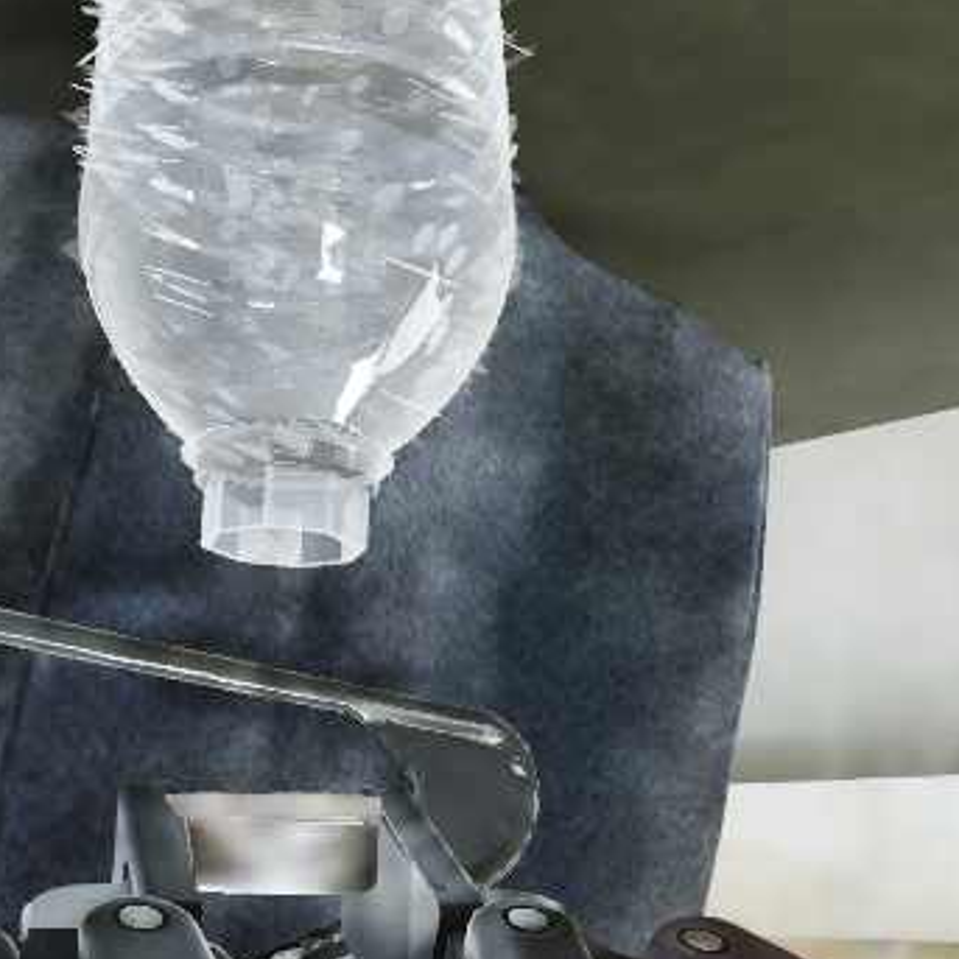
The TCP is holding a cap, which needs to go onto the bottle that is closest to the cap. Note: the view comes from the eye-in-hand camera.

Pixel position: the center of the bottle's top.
(282, 547)
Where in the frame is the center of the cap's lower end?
(270, 798)
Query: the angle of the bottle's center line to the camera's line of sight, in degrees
76
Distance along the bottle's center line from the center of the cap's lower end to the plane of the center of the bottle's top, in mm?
34.3 mm
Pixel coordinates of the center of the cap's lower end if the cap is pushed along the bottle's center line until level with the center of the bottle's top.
(288, 539)
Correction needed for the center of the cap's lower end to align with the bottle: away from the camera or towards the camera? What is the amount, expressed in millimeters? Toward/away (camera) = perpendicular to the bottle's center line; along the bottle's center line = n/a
4.4 mm away
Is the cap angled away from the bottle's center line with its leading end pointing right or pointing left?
Left
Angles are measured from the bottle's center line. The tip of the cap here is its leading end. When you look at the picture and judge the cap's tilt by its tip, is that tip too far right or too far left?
The tip is too far left.
